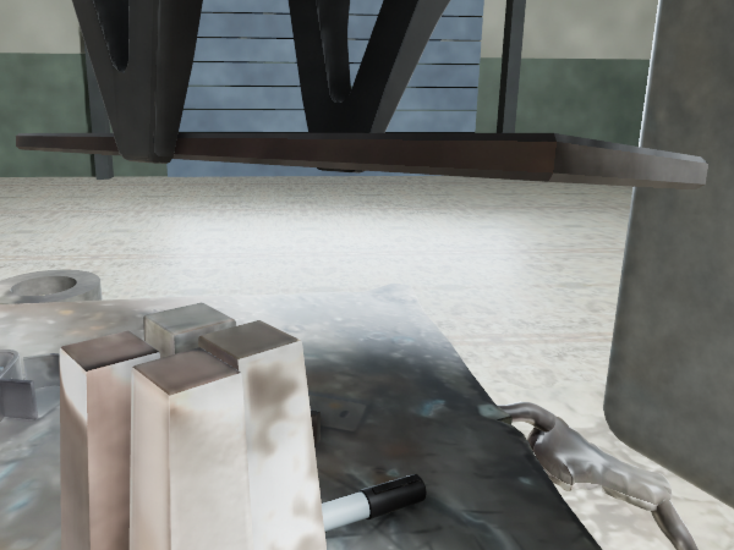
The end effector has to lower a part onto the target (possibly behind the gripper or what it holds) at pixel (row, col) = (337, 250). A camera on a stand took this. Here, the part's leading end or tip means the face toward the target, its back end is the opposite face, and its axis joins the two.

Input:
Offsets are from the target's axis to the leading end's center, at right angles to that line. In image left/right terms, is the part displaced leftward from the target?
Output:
No
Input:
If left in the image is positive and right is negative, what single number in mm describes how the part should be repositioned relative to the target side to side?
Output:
+1 mm
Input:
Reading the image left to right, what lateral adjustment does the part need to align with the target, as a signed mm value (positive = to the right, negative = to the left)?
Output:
-1 mm
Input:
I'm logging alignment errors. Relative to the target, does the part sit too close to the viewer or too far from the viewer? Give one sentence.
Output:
It sits too close to the viewer.
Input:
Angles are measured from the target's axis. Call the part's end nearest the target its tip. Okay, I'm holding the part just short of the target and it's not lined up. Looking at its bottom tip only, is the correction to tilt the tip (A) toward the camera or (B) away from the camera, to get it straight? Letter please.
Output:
B
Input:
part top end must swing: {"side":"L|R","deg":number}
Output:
{"side":"L","deg":4}
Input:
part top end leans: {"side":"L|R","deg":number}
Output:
{"side":"R","deg":4}
